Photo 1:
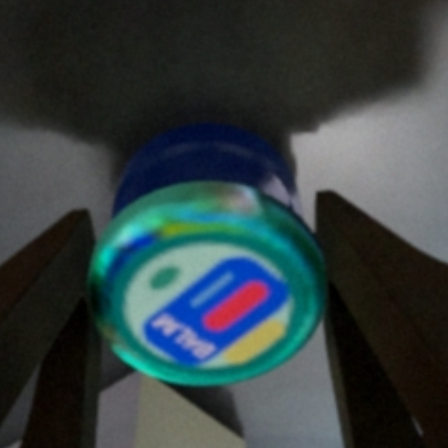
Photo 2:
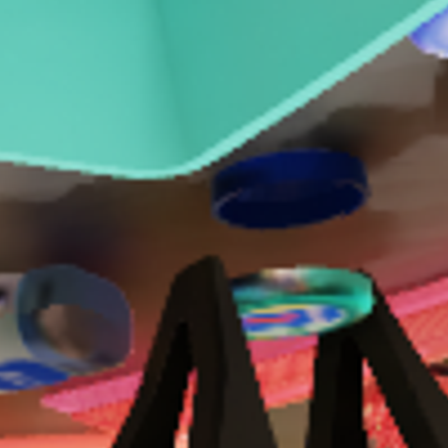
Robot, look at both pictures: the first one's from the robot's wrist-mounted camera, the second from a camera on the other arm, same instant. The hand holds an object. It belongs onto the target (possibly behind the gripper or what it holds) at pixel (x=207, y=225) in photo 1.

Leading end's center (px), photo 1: (207, 280)
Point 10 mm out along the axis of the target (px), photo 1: (206, 260)
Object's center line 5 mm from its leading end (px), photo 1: (208, 302)
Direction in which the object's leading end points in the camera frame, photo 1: [-0.02, -0.53, 0.85]
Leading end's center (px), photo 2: (285, 292)
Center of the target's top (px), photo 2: (290, 205)
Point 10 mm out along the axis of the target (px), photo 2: (294, 245)
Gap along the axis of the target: 20 mm
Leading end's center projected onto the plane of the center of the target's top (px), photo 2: (277, 211)
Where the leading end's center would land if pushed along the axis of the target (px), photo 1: (209, 206)

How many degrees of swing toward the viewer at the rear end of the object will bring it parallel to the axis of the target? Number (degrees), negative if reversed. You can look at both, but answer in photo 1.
-1

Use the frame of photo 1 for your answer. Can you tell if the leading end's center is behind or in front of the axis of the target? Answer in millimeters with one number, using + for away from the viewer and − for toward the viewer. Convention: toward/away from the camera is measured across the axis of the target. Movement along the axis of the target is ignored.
-4

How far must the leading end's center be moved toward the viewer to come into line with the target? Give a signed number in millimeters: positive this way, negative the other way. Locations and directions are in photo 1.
-4

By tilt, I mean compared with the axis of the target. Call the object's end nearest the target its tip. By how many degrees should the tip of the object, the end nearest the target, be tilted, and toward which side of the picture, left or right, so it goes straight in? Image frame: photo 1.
2° to the right

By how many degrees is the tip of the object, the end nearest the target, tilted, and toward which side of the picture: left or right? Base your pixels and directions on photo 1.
2° to the left
